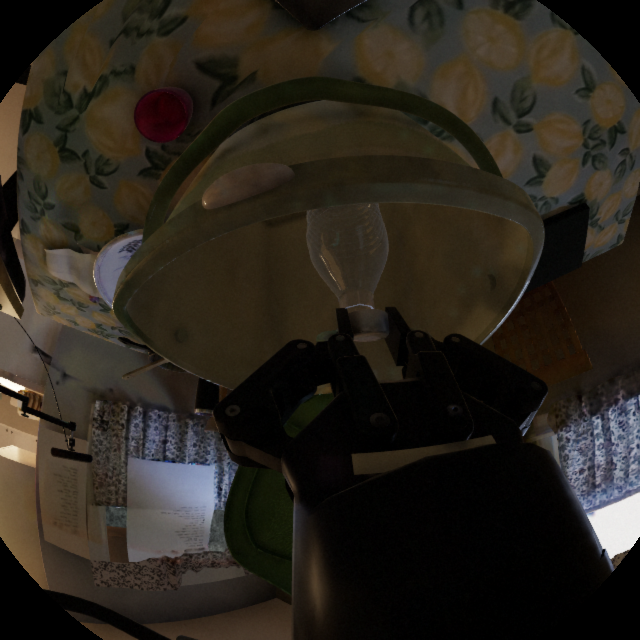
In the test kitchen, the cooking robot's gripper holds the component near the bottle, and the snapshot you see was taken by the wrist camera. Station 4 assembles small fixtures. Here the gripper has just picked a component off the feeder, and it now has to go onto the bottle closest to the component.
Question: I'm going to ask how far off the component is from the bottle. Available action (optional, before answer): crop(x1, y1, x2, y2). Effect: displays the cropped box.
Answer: crop(330, 260, 430, 360)
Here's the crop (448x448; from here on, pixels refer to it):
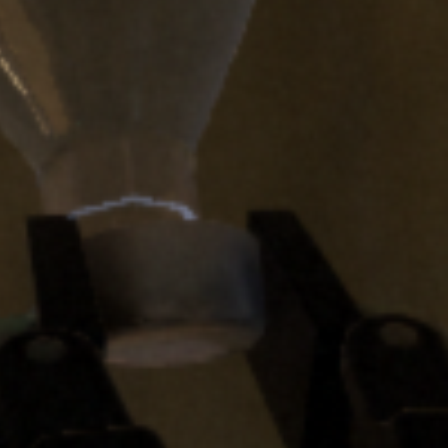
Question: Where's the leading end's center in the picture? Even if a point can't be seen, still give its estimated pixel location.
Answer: [162, 250]
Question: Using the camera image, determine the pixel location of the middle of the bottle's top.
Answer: [125, 237]
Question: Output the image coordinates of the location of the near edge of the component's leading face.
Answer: [158, 216]
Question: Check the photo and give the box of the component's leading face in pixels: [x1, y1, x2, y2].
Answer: [64, 215, 260, 279]
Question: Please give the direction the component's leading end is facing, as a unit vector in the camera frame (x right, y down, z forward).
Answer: [-0.02, -0.95, 0.30]
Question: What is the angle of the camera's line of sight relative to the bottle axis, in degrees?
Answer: 61°
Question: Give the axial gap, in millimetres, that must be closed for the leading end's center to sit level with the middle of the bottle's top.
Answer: 3.6 mm
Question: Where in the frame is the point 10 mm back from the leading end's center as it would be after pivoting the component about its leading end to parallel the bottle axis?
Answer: [171, 313]
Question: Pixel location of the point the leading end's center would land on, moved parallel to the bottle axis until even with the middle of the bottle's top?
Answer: [159, 227]
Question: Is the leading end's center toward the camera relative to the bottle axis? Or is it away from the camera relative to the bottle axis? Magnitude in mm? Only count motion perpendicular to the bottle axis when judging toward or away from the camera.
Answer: toward, 1.6 mm
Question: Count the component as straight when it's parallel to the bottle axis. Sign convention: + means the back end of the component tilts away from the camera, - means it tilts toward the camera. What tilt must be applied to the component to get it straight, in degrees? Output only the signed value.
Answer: -10
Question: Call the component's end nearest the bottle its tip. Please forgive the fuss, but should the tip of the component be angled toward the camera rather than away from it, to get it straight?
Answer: No
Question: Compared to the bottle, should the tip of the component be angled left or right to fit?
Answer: Left.
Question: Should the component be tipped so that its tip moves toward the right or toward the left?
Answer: Its tip should move toward the left.
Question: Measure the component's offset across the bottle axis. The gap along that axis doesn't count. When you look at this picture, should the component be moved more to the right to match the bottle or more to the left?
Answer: left
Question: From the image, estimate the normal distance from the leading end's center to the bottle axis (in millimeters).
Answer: 5.4 mm
